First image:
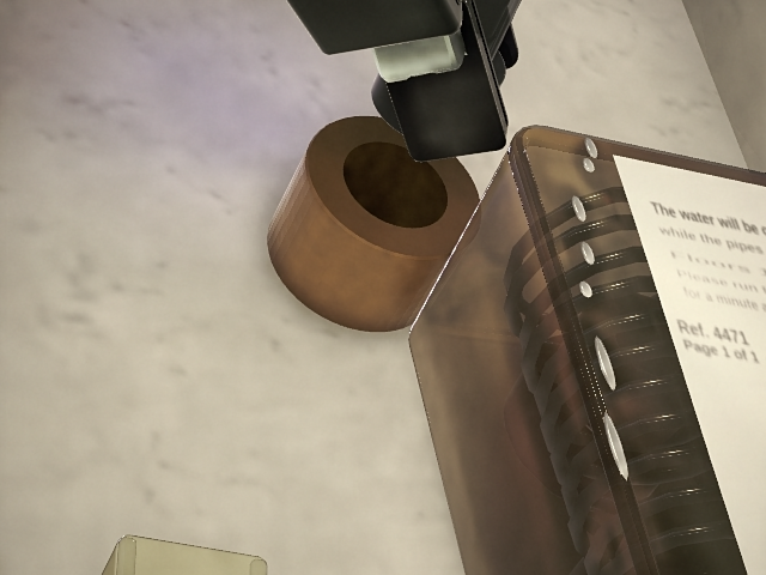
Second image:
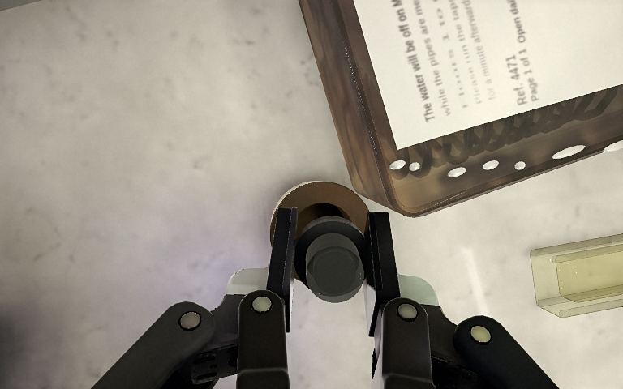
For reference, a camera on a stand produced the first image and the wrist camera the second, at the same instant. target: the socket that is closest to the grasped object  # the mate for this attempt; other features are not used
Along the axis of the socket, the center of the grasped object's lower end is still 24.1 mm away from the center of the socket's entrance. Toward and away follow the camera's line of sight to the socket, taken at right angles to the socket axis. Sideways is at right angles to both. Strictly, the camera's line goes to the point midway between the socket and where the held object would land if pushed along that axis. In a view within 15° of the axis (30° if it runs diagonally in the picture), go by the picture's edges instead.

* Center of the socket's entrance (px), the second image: (322, 233)
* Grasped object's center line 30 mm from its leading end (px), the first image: (475, 3)
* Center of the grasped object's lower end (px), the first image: (423, 110)
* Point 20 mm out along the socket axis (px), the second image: (328, 240)
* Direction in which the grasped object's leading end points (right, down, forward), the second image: [0.01, -0.06, 1.00]
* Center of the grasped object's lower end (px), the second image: (330, 249)
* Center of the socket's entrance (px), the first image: (395, 184)
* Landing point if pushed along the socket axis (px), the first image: (383, 181)
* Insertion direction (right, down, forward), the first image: [-0.37, 0.62, 0.70]
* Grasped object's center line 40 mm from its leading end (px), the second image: (334, 275)

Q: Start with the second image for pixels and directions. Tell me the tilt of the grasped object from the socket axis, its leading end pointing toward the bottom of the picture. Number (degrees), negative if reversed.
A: -1

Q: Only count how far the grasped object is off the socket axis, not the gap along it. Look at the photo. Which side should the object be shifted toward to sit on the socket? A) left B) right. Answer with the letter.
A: A

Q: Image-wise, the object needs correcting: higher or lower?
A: Higher
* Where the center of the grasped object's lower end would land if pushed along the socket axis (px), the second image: (324, 240)

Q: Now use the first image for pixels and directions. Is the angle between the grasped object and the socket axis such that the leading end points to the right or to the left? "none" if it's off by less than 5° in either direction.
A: none

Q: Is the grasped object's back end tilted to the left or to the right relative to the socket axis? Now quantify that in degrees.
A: Left, 3°

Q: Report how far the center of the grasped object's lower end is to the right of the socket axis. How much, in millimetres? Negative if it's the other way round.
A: -2.7

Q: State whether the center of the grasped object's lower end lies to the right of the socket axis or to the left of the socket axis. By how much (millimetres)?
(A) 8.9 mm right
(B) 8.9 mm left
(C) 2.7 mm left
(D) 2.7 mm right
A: C
